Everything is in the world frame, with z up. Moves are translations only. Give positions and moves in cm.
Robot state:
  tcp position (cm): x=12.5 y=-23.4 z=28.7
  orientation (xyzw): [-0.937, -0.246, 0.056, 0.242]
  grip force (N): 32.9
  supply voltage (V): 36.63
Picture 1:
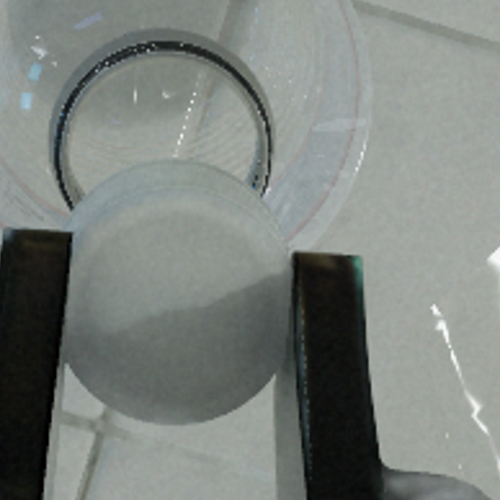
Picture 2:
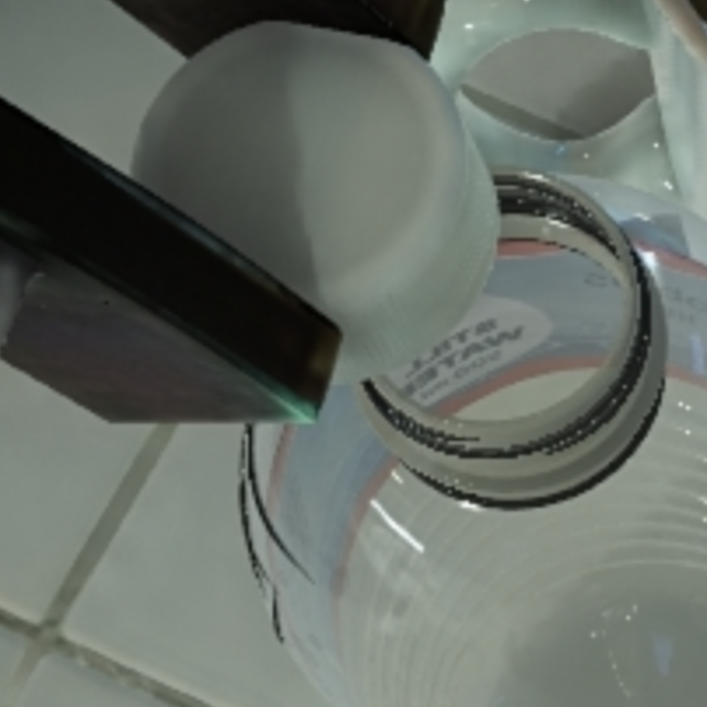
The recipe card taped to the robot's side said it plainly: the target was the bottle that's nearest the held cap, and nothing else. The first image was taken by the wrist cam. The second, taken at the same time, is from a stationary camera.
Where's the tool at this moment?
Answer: x=12.5 y=-23.4 z=28.7
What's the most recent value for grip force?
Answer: 32.9 N
